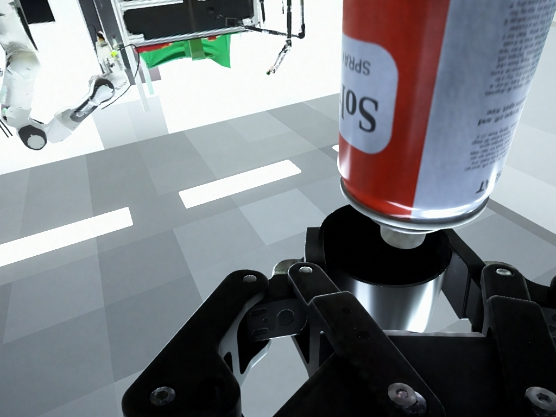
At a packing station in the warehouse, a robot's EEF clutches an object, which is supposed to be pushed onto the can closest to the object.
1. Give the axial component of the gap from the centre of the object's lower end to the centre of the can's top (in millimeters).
2.3

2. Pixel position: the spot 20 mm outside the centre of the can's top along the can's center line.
(396, 271)

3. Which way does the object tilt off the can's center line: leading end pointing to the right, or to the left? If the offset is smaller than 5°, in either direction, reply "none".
none

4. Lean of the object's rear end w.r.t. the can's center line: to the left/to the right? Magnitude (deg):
1° left

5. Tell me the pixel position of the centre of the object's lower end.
(382, 237)

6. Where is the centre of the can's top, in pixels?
(402, 236)

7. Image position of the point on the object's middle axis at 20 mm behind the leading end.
(377, 271)

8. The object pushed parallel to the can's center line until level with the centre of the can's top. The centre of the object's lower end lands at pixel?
(383, 233)

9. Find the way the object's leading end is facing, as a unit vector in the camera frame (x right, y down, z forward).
[-0.05, -0.80, -0.59]

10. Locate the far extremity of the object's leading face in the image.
(389, 201)
